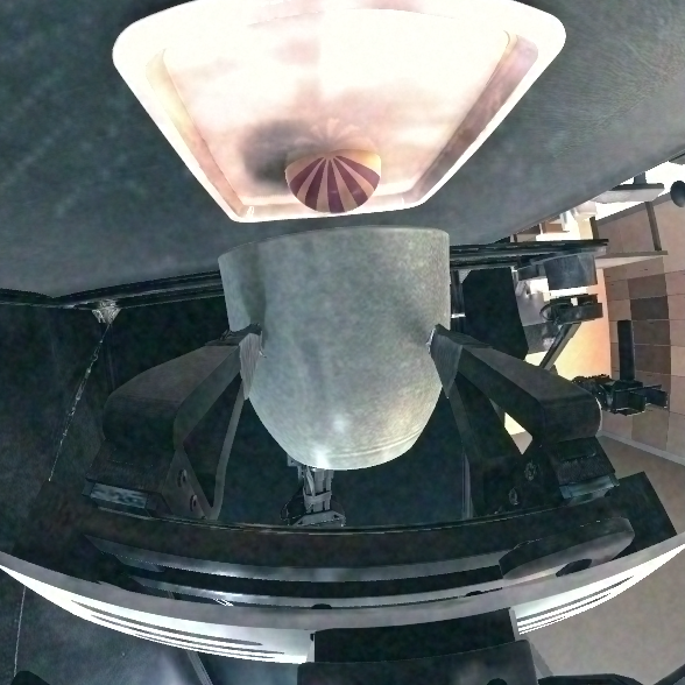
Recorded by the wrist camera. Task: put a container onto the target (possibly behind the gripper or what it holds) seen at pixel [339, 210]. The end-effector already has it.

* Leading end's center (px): (334, 245)
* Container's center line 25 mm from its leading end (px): (338, 290)
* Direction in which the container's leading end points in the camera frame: [-0.09, -0.99, -0.06]
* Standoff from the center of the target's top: 21.8 mm
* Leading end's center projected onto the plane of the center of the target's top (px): (329, 207)
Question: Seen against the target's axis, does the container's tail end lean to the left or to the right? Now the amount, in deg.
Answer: 1° left
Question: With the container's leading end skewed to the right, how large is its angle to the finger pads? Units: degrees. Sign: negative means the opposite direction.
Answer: -7
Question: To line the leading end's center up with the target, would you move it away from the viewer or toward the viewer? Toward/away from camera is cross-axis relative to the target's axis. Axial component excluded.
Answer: Away
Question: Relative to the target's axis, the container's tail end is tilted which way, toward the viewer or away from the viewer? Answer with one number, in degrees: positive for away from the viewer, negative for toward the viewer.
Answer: 5
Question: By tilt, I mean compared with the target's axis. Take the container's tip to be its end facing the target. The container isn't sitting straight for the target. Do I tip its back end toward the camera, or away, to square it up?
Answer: Toward
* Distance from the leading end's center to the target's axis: 9.4 mm
